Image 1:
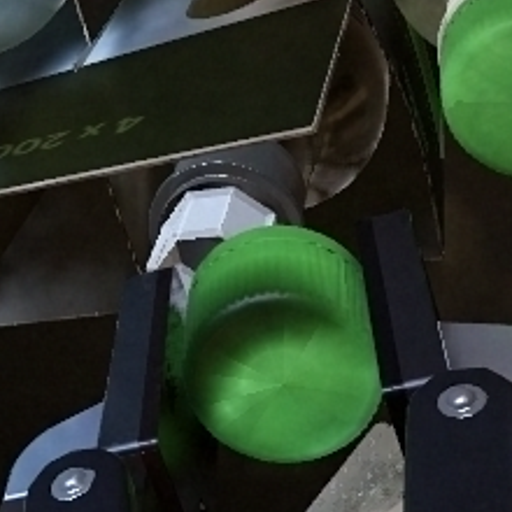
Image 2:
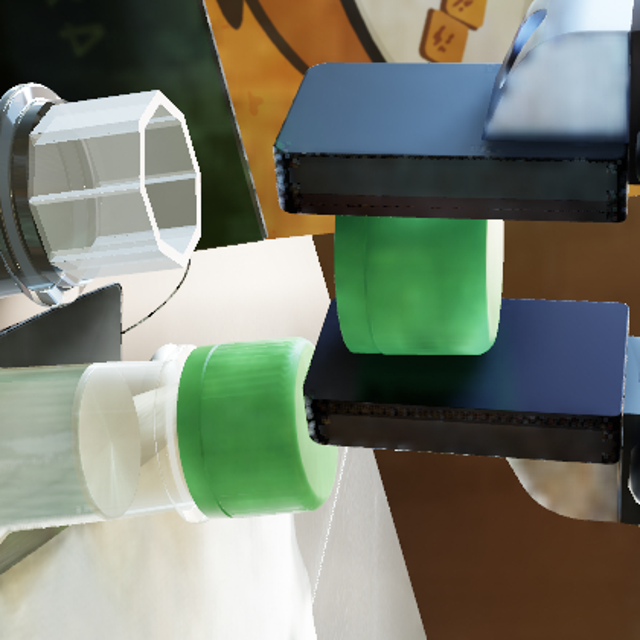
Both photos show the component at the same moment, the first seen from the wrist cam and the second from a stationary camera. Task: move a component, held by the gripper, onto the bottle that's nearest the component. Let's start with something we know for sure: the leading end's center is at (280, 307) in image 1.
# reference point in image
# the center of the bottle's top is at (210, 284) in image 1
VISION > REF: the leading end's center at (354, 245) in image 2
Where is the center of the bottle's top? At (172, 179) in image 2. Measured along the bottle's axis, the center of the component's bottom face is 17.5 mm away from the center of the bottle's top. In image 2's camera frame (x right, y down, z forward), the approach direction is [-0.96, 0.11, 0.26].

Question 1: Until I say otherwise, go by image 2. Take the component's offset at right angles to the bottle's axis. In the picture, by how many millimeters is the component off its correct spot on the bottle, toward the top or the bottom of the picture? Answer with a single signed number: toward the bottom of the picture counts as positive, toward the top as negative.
+10.5 mm
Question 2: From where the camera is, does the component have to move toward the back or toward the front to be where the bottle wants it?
front
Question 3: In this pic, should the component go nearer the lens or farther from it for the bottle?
Nearer
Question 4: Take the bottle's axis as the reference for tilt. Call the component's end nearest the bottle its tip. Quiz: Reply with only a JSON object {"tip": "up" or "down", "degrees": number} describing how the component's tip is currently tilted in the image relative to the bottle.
{"tip": "up", "degrees": 7}
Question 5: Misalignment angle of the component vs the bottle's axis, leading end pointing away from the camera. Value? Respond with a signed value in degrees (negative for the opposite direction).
-3
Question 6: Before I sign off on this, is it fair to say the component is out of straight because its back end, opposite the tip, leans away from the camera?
Yes
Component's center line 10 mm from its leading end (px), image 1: (282, 350)
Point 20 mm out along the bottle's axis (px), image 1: (185, 363)
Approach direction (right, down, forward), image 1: [0.22, -0.30, 0.93]
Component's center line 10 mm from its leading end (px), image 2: (436, 247)
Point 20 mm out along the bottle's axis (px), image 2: (338, 156)
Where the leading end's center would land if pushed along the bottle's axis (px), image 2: (217, 262)
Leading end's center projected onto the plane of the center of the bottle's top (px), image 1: (294, 241)
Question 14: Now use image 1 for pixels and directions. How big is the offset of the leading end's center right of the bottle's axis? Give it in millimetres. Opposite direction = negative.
10.7
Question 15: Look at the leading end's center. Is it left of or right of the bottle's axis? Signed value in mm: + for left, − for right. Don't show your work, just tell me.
-10.7
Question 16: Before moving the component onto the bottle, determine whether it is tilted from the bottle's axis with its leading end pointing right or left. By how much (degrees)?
8° left
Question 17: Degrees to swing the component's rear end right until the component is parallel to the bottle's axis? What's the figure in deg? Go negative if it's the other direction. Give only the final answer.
-8
